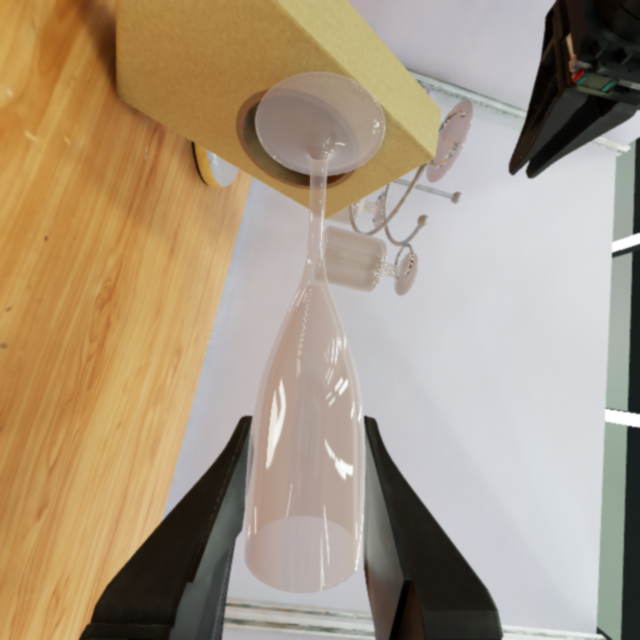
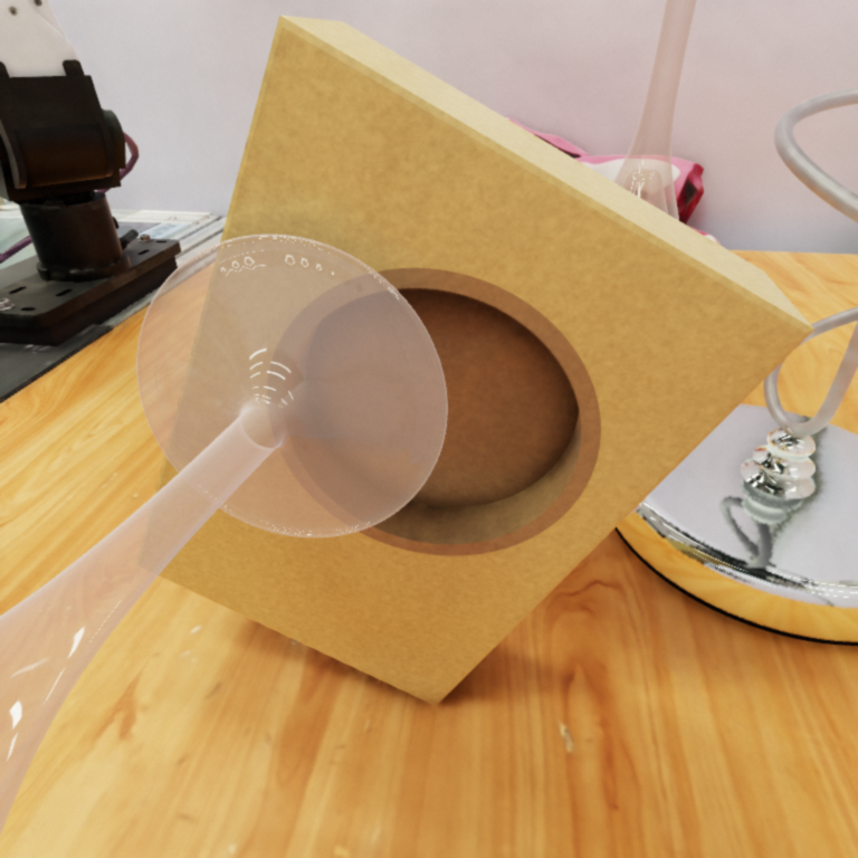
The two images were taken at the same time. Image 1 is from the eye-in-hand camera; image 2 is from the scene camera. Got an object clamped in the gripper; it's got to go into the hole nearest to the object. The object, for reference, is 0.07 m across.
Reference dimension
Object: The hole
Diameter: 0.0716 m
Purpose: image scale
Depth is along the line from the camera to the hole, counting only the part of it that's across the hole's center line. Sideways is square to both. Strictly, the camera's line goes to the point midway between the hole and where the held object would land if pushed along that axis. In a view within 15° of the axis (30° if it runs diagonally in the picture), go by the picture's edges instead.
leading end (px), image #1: (320, 132)
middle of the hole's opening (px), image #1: (298, 149)
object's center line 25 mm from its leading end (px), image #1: (318, 174)
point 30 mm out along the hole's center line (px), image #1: (288, 189)
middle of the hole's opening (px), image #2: (426, 433)
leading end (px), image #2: (291, 399)
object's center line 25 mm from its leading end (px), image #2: (242, 447)
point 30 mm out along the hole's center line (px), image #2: (397, 517)
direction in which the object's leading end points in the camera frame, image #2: [0.14, -0.40, 0.91]
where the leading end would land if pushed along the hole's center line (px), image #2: (306, 378)
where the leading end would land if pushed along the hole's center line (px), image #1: (323, 117)
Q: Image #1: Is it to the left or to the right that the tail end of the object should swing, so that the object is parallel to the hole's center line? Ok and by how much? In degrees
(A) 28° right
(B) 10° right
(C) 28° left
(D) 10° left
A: D
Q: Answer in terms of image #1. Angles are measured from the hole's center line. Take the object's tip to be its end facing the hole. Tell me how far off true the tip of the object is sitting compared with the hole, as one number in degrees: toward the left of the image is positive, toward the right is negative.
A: 10°
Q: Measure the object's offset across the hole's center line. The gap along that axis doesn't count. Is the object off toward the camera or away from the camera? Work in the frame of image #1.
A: toward the camera
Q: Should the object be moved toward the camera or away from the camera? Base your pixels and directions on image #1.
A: away from the camera
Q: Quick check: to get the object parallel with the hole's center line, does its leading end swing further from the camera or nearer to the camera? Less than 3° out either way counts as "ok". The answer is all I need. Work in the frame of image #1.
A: ok
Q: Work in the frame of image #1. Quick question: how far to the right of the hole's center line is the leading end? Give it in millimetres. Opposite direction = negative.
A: 10
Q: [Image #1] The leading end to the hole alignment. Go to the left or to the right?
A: left
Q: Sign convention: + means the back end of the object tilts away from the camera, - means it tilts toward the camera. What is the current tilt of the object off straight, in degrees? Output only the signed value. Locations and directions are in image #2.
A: -10
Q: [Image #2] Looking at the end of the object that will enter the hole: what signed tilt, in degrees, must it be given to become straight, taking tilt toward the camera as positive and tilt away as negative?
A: 10°
